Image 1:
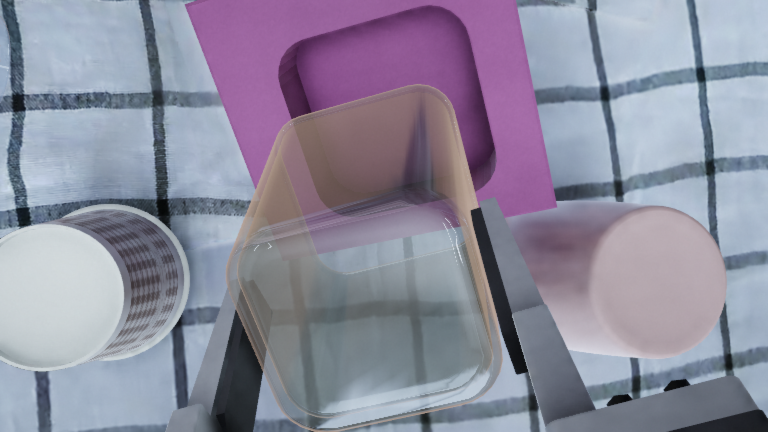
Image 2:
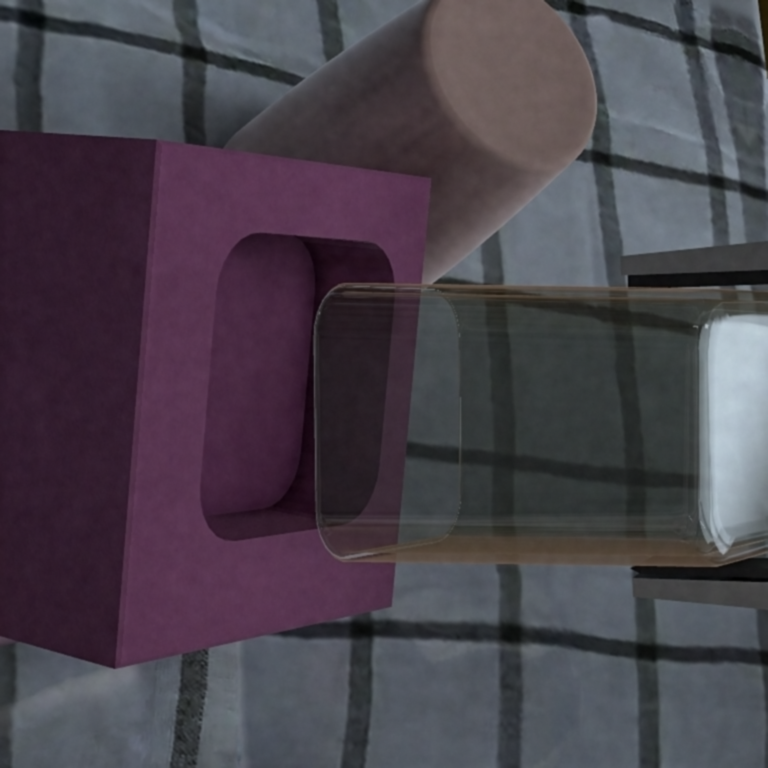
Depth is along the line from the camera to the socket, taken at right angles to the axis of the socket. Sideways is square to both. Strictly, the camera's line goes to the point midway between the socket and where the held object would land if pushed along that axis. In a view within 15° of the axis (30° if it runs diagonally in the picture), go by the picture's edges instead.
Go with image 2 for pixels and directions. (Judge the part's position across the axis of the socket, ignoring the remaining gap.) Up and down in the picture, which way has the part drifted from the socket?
Down
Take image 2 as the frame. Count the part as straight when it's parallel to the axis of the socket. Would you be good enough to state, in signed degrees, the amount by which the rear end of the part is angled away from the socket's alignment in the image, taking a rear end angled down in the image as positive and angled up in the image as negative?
-7°
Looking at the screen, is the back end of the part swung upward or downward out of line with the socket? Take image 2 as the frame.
upward
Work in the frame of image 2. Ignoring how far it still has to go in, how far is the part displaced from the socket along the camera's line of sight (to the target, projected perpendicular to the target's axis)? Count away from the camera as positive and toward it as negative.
+20.4 mm
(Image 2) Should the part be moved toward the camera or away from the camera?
toward the camera
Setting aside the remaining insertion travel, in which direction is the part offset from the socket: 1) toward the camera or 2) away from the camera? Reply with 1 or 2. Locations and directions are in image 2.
2
